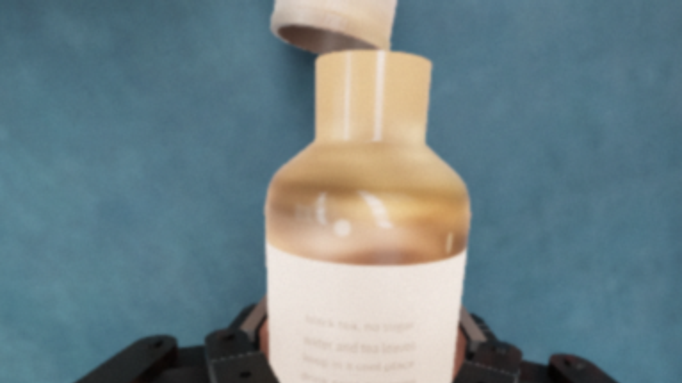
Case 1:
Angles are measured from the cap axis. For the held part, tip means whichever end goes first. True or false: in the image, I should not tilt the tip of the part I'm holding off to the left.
True

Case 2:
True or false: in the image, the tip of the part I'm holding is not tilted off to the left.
False

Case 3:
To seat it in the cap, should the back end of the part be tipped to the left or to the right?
left

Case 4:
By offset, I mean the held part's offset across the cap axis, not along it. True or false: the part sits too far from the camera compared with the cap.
False

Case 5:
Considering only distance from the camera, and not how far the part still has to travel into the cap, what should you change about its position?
Move it farther from the camera

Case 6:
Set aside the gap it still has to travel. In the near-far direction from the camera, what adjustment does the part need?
Move it farther from the camera.

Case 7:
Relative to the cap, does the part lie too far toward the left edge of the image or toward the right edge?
It lies too far toward the right edge.

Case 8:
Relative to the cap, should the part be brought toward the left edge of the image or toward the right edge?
It should be brought toward the left edge.

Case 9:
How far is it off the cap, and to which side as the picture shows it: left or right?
14.7 mm to the right
